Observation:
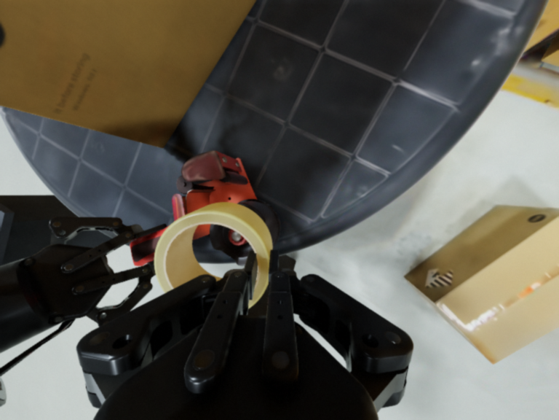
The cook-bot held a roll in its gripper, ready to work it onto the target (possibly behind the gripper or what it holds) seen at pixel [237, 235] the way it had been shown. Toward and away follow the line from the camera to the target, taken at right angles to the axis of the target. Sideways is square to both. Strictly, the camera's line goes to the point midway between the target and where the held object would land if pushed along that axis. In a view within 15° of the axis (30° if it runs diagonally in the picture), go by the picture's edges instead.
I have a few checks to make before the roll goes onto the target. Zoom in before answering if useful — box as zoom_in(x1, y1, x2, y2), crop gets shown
zoom_in(150, 170, 290, 310)
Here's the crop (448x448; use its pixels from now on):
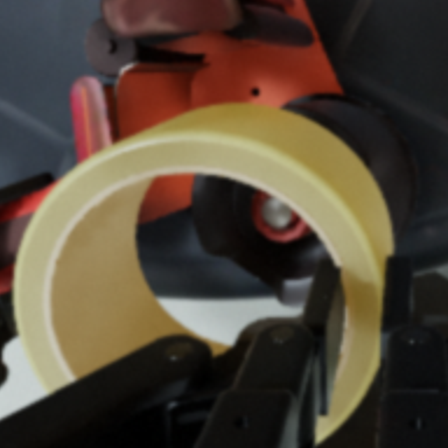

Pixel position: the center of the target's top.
x=279, y=211

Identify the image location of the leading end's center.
x=248, y=245

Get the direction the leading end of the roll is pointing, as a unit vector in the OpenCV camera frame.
[-0.01, -0.19, 0.98]

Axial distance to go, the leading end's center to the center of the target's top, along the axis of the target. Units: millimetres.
10 mm

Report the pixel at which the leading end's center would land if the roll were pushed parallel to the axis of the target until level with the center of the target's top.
x=262, y=237

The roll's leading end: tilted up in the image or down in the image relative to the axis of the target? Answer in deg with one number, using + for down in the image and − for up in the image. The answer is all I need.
-11

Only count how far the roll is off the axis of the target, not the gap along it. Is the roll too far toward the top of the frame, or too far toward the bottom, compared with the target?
Too far toward the bottom

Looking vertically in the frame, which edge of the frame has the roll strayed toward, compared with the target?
The bottom edge

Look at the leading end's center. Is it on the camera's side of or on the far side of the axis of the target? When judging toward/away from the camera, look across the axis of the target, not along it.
Far side

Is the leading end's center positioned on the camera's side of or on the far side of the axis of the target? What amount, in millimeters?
11 mm to the far side

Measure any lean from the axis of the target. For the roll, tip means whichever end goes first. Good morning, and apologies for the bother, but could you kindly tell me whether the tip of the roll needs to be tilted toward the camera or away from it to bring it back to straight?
Toward

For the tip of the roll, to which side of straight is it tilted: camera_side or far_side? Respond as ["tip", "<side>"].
["tip", "far_side"]

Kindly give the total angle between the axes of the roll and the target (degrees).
13
